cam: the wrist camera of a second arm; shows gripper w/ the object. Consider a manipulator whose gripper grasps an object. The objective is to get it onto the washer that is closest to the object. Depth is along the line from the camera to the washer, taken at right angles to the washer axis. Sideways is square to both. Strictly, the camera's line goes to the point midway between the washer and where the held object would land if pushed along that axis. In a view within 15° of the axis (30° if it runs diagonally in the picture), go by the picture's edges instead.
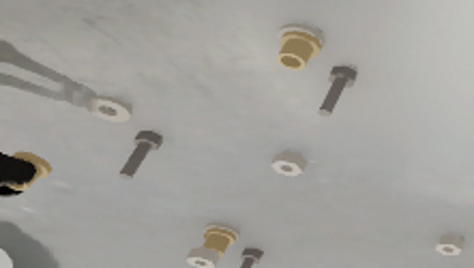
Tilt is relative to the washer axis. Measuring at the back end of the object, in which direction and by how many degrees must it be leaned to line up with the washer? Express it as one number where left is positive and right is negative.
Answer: -8°
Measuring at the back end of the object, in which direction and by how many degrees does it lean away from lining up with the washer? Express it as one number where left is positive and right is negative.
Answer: +8°
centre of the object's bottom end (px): [32, 162]
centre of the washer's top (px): [107, 110]
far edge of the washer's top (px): [101, 118]
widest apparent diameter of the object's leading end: 42 px
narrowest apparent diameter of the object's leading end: 17 px
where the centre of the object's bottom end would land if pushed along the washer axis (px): [76, 105]
